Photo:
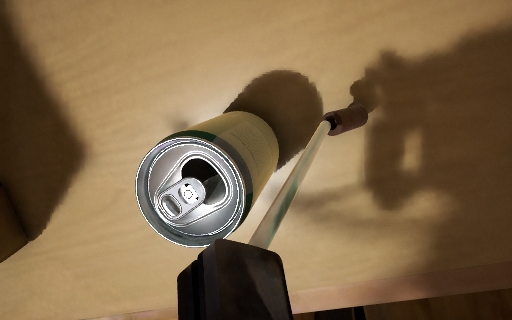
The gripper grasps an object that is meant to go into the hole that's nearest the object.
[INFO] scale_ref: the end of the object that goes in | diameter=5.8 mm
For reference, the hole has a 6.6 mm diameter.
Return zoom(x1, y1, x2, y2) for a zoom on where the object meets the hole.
zoom(250, 80, 350, 180)
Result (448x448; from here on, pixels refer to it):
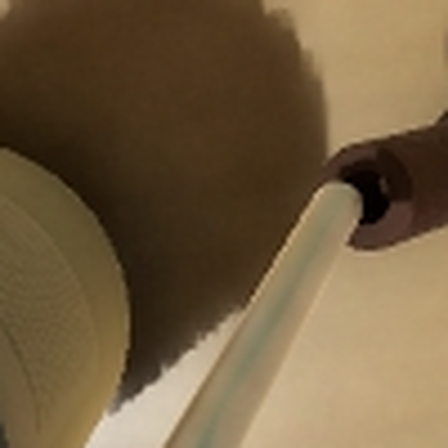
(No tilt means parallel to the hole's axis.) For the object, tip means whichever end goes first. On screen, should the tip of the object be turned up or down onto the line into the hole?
down
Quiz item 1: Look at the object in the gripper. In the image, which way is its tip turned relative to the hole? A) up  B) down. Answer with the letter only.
A
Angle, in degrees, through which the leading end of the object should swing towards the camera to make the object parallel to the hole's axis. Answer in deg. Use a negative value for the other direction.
12.1
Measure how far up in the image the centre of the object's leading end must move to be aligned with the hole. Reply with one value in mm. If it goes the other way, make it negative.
0
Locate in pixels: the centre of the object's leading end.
(338, 205)
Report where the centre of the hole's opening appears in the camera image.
(364, 197)
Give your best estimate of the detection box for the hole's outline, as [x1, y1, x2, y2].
[339, 169, 390, 225]
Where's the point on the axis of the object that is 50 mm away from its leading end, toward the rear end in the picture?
(236, 388)
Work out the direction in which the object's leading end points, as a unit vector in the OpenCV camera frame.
[0.34, -0.41, 0.85]
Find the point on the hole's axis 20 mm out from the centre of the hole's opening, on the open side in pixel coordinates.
(283, 221)
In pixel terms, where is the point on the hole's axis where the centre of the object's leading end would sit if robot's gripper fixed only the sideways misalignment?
(340, 204)
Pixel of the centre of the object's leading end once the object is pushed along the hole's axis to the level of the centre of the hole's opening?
(362, 198)
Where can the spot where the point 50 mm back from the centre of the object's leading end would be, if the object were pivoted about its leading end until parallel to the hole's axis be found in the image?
(91, 277)
